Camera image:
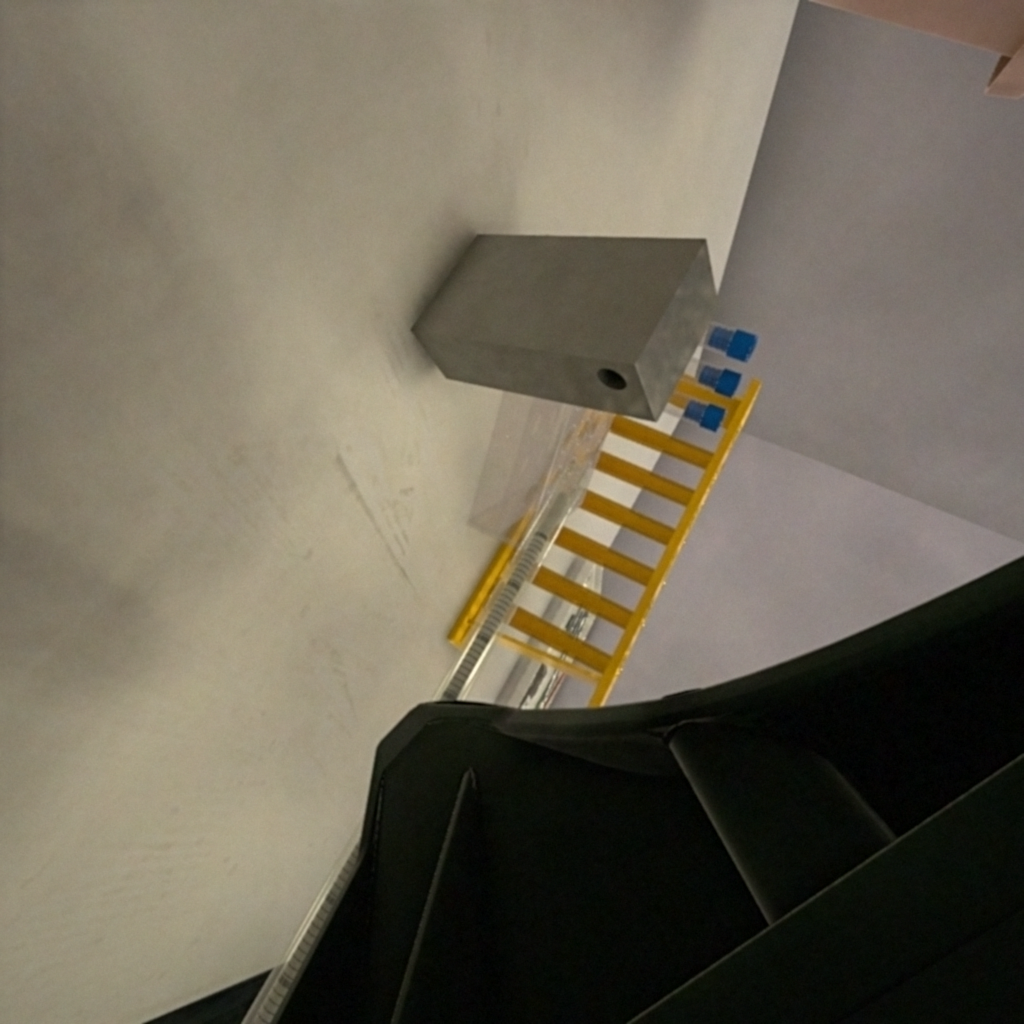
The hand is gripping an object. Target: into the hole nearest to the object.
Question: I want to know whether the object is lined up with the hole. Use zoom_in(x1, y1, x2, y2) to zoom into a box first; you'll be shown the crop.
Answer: zoom_in(410, 290, 740, 620)
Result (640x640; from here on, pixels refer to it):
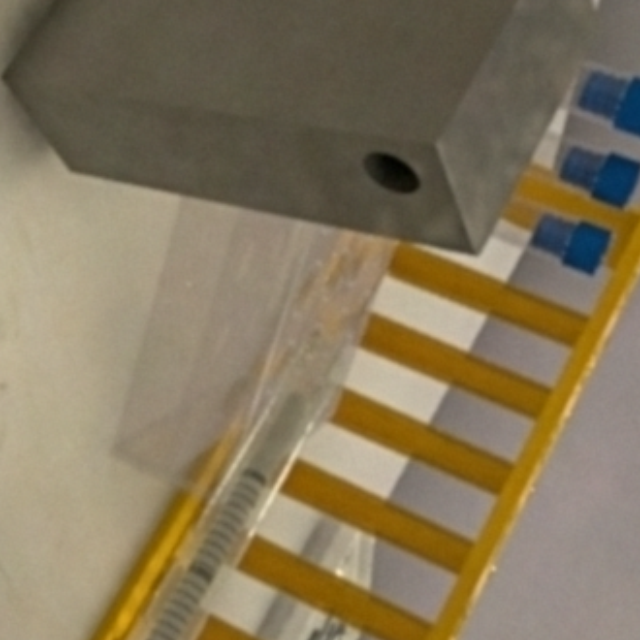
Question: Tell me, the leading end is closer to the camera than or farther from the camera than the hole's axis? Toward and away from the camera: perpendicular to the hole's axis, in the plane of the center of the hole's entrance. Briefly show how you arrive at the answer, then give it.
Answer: Leading end at (329, 346), hole at (391, 173)
Gap along the axis ≈ 27.9 mm
Pushed straight in, it lands at (432, 164)
Its miss has a component of 27.6 px closer to the camera
Scale that way ≈ 4.21 px/mm
Offset = 27.6 / 4.21 = 6.6 mm
Final answer: Closer
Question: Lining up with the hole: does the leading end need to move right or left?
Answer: Left
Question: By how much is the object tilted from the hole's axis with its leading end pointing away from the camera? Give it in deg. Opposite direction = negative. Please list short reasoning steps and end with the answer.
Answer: Leading end at (329, 346)
30 mm back along its center line: (209, 557)
If it were straight, that would be at (206, 565)
The difference has a component of 5.7 px closer to the camera
At about 1.62 px/mm, that's 5.7 / 1.62 = 3.5 mm
Its back end leans asin(3.5 / 30) = 7° that way, so its leading end points farther from the camera
Final answer: 7
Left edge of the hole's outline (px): (363, 158)
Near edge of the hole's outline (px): (399, 158)
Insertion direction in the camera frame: [0.49, -0.83, 0.27]
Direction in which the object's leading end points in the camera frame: [0.48, -0.79, 0.38]
